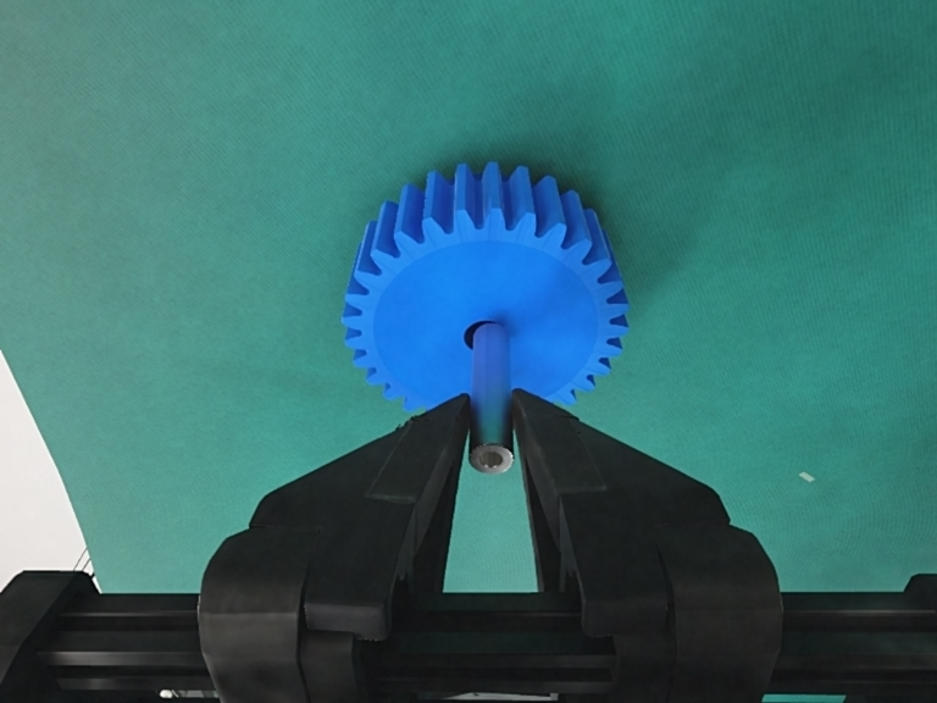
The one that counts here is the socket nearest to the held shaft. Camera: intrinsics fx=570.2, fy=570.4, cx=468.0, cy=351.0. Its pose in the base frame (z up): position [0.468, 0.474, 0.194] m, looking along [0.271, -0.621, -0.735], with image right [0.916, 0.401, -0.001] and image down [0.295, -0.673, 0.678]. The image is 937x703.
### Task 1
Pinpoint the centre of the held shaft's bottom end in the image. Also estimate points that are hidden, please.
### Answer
[491, 337]

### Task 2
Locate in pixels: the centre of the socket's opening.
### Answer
[485, 337]

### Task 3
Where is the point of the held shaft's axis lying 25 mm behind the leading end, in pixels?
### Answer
[491, 387]

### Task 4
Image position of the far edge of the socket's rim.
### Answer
[486, 352]

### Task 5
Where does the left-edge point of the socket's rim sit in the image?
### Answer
[465, 338]

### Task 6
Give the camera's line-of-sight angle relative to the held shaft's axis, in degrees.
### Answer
37

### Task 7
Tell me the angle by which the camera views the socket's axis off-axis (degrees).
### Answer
41

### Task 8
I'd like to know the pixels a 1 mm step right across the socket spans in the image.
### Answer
2.9

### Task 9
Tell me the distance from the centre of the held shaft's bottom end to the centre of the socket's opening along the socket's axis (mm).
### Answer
4

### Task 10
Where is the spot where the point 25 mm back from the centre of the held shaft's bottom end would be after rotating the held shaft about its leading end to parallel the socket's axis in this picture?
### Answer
[493, 392]

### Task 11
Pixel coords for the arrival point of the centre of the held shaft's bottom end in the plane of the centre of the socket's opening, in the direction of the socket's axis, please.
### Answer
[491, 329]

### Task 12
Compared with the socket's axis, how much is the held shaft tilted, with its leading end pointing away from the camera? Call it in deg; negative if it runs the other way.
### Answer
5

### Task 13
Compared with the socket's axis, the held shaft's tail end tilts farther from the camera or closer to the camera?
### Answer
closer

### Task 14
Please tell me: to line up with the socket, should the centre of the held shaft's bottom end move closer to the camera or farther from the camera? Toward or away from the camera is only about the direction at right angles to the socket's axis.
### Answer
farther

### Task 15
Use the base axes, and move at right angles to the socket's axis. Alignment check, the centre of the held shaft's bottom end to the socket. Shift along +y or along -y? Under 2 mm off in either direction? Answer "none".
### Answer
-y

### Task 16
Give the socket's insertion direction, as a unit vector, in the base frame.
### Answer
[0.00, 0.00, -1.00]

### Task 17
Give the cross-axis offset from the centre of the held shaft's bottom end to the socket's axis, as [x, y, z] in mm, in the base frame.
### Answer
[-0.3, -4.1, 0.0]

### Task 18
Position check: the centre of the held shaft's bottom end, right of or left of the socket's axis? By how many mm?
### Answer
2 mm right

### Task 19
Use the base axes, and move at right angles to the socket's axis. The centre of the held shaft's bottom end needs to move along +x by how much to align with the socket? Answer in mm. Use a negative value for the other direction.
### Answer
0

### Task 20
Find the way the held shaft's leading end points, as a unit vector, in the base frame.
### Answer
[0.06, -0.06, -1.00]

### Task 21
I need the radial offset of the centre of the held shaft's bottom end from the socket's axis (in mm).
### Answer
4
